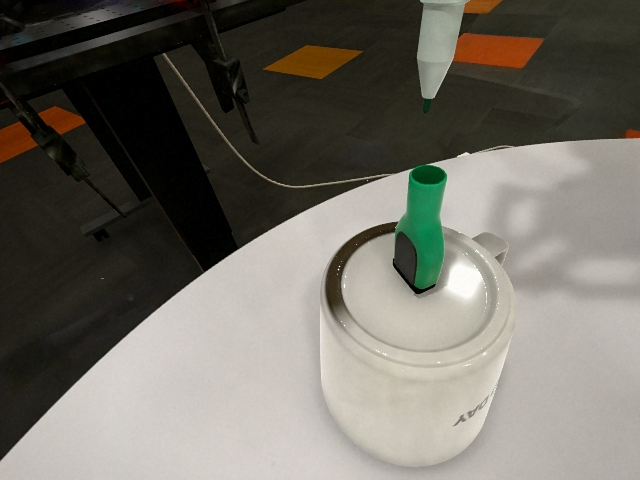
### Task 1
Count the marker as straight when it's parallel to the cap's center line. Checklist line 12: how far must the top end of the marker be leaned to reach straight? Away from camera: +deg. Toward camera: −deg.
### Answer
-4°

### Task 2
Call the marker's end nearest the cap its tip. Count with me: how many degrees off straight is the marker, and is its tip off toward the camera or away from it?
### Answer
4 degrees, toward the camera.

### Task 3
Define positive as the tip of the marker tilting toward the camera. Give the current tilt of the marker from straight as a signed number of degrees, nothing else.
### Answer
4

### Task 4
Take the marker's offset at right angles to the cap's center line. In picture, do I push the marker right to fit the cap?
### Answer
Yes

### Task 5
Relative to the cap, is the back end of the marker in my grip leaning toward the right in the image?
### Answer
Yes

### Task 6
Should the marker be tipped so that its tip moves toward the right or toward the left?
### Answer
Its tip should move toward the right.

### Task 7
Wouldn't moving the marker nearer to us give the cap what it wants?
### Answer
Yes

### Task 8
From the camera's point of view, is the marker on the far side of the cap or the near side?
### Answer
The far side

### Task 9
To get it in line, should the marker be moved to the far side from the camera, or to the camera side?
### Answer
To the camera side, 2 mm.
